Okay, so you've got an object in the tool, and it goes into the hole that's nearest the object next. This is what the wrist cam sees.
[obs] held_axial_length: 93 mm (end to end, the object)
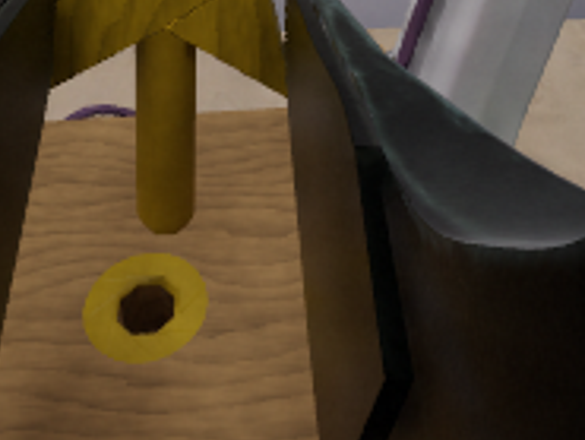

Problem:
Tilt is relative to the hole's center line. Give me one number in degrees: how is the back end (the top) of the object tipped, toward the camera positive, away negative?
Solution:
-2°
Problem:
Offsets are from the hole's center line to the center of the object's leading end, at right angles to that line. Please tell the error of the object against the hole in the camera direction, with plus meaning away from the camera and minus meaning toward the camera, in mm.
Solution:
-7.2 mm
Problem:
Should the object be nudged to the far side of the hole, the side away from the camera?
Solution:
Yes
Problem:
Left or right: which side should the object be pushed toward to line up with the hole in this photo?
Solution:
left
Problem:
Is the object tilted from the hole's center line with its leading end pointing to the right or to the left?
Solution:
left
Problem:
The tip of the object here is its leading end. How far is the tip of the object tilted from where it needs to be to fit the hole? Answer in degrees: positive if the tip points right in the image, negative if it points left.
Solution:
-7°
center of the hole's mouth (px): [145, 304]
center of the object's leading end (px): [166, 219]
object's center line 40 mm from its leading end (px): [165, 16]
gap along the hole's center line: 26.0 mm
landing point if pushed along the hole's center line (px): [181, 330]
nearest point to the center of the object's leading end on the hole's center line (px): [128, 196]
